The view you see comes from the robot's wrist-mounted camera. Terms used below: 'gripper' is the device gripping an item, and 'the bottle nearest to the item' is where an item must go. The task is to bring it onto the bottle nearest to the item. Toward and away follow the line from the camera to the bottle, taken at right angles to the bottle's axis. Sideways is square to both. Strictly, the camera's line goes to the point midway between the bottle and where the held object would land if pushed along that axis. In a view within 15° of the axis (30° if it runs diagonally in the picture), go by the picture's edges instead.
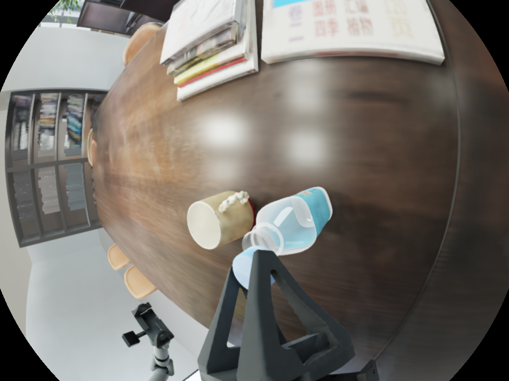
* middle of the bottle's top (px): (255, 248)
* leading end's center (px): (262, 264)
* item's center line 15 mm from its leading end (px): (249, 274)
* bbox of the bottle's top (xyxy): [241, 232, 270, 263]
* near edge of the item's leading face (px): (275, 255)
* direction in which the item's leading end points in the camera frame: [0.59, -0.18, 0.79]
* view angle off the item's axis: 47.1°
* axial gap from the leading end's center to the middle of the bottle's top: 9.2 mm
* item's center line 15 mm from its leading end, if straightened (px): (250, 274)
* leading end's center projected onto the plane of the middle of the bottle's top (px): (268, 259)

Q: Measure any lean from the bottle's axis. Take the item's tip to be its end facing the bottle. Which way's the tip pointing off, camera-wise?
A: Toward the camera.

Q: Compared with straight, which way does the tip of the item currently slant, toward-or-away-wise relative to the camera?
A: Toward the camera

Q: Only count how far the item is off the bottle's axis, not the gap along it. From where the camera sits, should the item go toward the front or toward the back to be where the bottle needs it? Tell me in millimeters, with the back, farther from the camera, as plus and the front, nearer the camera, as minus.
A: +3.5 mm

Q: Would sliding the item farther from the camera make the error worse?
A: No
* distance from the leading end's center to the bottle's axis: 13.1 mm
